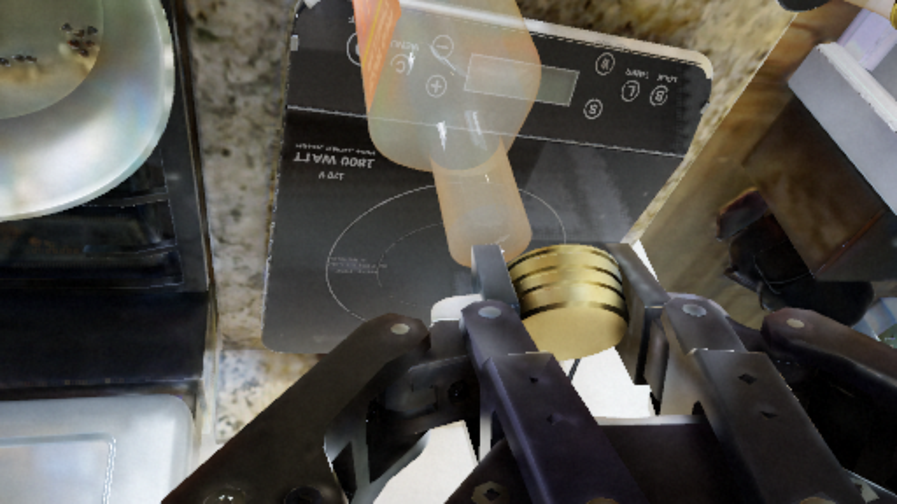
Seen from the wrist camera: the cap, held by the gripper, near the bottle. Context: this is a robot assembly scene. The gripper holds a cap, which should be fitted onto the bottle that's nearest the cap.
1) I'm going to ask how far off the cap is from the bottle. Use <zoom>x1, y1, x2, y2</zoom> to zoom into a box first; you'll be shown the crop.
<zoom>370, 130, 670, 430</zoom>
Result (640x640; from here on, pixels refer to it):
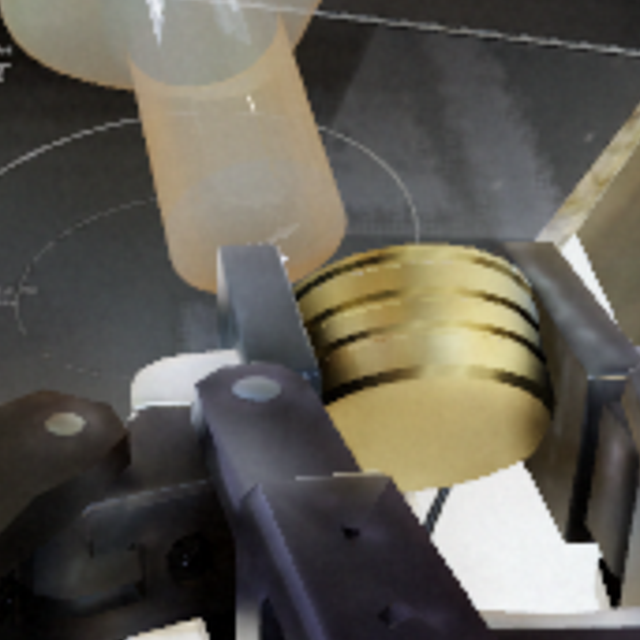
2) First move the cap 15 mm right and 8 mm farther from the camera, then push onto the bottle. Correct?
Not yet. That move goes the wrong way. Swing the cap's tail end 8 degrees right, pivoting on its leading end. Shift the cap 15 mm left and 8 mm farther from the camera. Then push it straight on.
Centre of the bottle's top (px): (258, 240)
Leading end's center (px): (401, 316)
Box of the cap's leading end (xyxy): [274, 242, 531, 378]
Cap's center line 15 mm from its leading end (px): (418, 426)
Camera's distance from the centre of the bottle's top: 17.9 cm
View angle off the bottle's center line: 53 degrees
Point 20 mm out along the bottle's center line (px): (290, 358)
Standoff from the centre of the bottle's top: 23 mm
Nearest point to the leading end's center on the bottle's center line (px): (295, 380)
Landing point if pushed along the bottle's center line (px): (353, 174)
